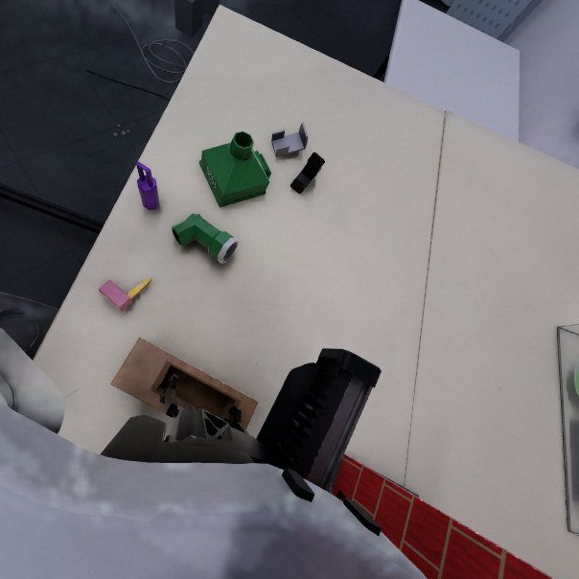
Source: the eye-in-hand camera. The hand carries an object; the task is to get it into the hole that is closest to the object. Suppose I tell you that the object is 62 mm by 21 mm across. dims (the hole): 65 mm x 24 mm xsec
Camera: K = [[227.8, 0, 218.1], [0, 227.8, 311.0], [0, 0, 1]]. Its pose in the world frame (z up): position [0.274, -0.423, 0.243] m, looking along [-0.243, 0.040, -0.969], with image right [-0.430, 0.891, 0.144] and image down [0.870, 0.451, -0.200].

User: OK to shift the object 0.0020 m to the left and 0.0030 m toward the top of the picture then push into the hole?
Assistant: No. Tilt the object's rear end 6 deg to the left and 8 deg toward the top of the picture, pivoting on its leading end. Then make that move, and push it straight in.

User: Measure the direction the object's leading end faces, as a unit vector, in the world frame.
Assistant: [-0.09, -0.15, -0.98]

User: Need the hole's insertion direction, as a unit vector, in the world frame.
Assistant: [0.00, 0.00, -1.00]

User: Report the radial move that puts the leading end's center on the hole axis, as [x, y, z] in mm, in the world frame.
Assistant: [-1.8, -3.1, 0.0]
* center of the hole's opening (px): (196, 395)
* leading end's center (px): (199, 400)
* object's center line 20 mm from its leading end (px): (203, 409)
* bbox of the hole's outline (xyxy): [155, 364, 235, 426]
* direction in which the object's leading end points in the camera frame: [-0.24, 0.05, 0.97]
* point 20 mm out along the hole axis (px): (198, 399)
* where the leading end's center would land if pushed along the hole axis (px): (199, 399)
